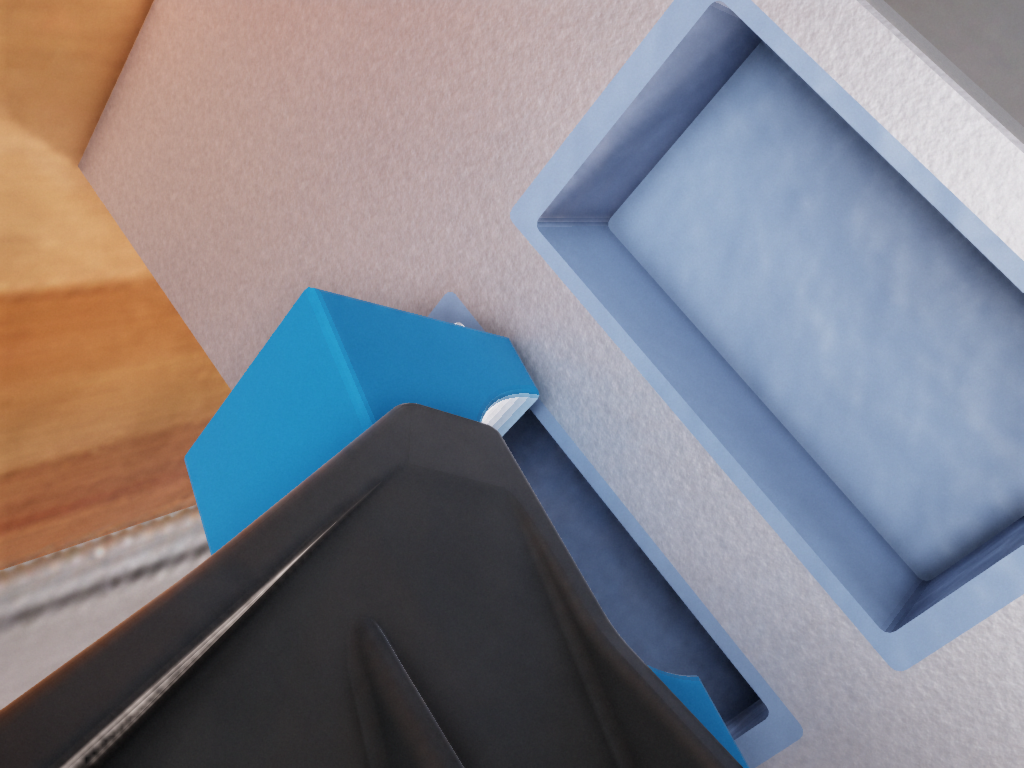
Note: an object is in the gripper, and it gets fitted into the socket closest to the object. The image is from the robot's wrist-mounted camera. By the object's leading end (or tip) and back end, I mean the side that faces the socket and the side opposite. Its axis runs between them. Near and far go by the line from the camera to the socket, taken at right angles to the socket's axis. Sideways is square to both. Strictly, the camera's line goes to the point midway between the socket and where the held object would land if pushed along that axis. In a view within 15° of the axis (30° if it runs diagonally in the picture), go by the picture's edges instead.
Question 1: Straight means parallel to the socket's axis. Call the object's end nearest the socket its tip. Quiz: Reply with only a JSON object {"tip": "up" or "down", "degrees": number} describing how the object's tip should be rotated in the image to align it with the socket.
{"tip": "up", "degrees": 19}

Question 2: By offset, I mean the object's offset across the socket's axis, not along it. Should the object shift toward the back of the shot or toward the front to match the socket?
Toward the back

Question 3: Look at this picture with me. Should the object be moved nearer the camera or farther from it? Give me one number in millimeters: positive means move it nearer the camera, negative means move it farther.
-8 mm
